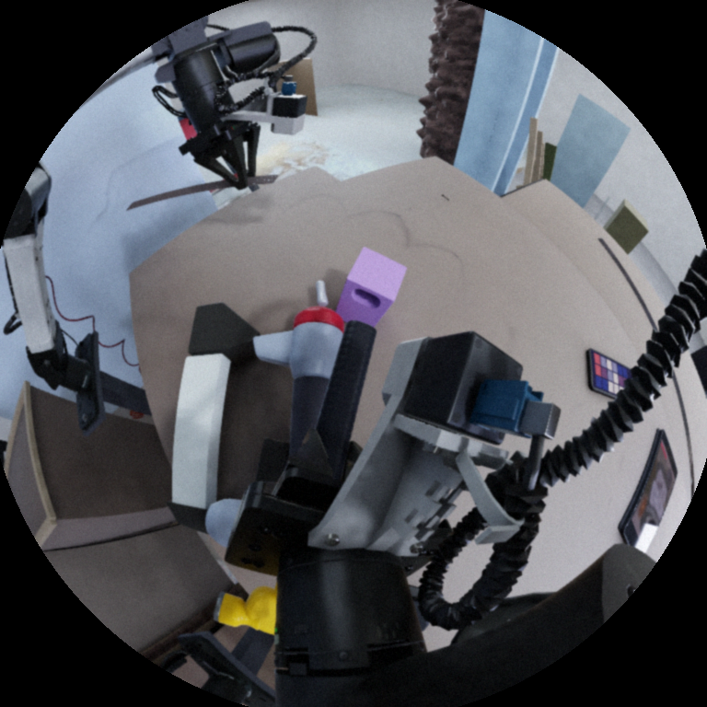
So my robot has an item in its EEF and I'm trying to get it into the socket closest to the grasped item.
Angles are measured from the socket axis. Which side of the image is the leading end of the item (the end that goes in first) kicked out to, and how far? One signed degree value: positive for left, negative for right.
6°
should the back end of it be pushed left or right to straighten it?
left
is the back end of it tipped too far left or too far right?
right
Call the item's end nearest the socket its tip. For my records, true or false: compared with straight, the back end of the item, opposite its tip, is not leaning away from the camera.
True
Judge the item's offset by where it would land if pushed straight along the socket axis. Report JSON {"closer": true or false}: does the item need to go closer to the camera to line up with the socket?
{"closer": false}
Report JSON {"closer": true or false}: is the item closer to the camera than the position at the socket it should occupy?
{"closer": true}
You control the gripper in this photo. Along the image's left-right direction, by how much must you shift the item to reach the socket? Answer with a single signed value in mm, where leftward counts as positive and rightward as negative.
+7.4 mm
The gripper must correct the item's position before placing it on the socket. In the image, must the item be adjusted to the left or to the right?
To the left
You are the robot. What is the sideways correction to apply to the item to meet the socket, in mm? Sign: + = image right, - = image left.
-7.4 mm
